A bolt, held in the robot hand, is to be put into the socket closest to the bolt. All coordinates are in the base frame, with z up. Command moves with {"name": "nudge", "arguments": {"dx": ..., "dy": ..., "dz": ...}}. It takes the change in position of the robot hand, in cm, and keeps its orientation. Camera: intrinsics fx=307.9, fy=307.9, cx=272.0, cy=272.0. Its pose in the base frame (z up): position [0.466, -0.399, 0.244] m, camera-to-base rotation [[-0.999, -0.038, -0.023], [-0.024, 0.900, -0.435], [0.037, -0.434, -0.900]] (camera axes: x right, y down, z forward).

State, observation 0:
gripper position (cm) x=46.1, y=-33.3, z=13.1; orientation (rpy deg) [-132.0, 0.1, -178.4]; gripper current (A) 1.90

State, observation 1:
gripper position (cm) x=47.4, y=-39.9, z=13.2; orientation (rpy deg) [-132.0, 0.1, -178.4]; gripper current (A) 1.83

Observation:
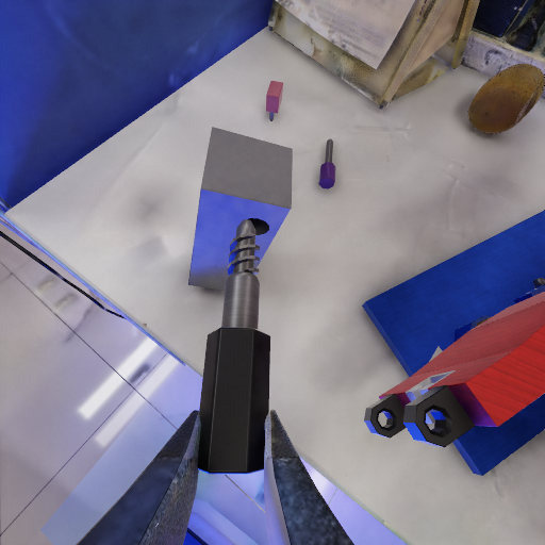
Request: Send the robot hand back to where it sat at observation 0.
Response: {"name": "nudge", "arguments": {"dx": -1.3, "dy": 6.6, "dz": -0.1}}
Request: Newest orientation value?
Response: [-132.0, 0.1, -178.4]
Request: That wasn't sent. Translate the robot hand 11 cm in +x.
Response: {"name": "nudge", "arguments": {"dx": 11.0, "dy": 0.0, "dz": 0.0}}
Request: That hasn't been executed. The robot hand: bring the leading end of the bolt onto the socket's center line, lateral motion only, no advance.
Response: {"name": "nudge", "arguments": {"dx": -0.2, "dy": 0.0, "dz": -2.5}}
